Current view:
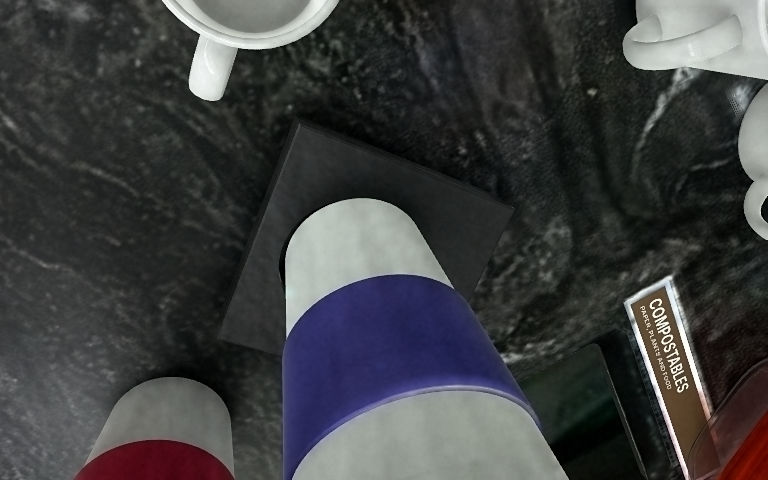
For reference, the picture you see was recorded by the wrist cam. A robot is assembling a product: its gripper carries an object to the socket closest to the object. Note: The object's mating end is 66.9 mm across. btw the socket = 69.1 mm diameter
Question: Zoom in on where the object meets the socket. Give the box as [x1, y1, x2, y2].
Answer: [90, 10, 560, 480]
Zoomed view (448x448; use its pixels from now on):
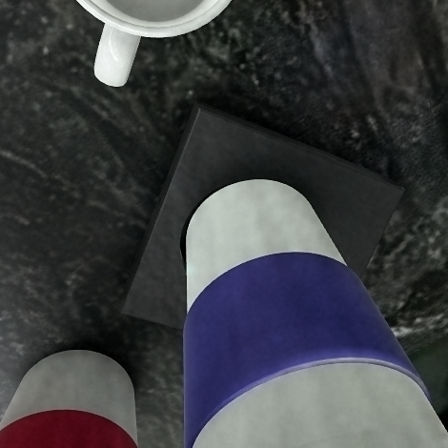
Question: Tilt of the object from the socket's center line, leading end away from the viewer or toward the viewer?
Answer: toward
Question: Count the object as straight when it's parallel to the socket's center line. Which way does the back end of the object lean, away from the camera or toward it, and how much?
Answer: Away from the camera, 16 degrees.
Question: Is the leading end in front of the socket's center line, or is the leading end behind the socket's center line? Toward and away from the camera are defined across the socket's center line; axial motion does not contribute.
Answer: in front
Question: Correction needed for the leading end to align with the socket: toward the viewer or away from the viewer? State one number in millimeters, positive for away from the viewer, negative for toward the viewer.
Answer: +10.0
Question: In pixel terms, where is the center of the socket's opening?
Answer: x=246, y=244
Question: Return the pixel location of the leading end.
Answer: x=251, y=231
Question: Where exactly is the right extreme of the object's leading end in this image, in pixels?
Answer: x=310, y=210
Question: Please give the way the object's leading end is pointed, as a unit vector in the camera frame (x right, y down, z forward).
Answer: [-0.21, -0.59, 0.78]
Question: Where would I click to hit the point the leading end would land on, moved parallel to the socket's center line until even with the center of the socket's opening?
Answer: x=248, y=224
